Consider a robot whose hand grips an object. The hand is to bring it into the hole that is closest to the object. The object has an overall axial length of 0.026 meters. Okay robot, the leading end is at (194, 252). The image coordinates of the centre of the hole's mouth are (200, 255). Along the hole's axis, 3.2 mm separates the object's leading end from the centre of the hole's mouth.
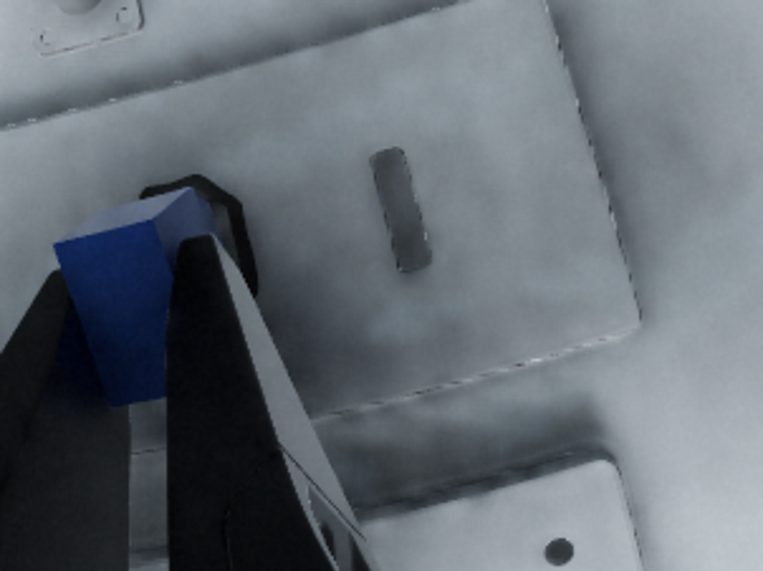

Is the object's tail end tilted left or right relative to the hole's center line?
left

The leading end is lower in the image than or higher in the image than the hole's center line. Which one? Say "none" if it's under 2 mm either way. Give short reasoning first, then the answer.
Leading end at (194, 252), hole at (200, 255)
Gap along the axis ≈ 3.2 mm
Pushed straight in, it lands at (200, 253)
Its miss has a component of 2.0 px up in the image
Scale that way ≈ 7.23 px/mm
Offset = 2.0 / 7.23 = 0.3 mm
So: none

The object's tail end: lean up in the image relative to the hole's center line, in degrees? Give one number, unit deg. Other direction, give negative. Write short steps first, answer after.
Leading end at (194, 252)
20 mm back along its center line: (148, 299)
If it were straight, that would be at (152, 242)
The difference has a component of 56.4 px down in the image
At about 8.42 px/mm, that's 56.4 / 8.42 = 6.7 mm
Its tail end leans asin(6.7 / 20) = 20° that way, so its leading end points up in the image
So: -20

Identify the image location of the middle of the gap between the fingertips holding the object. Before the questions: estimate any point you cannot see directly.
(143, 275)

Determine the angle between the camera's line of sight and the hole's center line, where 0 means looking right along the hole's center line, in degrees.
14°
